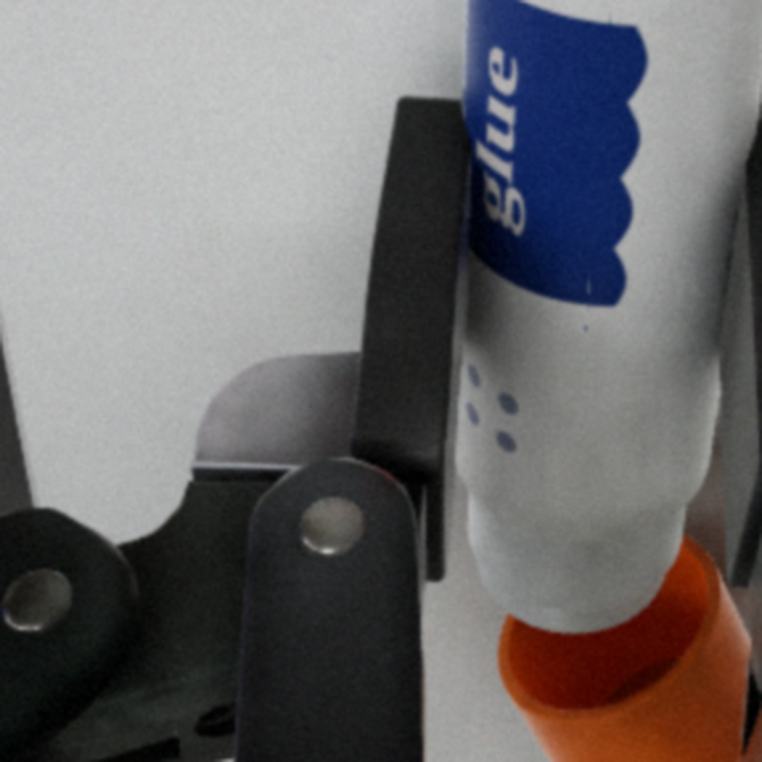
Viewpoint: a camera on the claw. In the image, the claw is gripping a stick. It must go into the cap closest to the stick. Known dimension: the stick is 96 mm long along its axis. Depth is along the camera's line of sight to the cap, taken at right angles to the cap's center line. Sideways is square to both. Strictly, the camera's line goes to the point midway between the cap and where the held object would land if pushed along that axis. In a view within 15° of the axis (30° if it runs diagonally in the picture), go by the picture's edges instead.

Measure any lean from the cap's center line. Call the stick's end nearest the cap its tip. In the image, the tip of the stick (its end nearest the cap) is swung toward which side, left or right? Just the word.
left
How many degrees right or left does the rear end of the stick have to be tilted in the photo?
22° left.
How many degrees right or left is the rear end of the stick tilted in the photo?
22° right.
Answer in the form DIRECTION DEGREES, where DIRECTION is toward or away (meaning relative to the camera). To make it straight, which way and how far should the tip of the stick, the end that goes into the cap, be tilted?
toward 12
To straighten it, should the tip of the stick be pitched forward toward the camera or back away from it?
The tip should be pitched forward toward the camera.
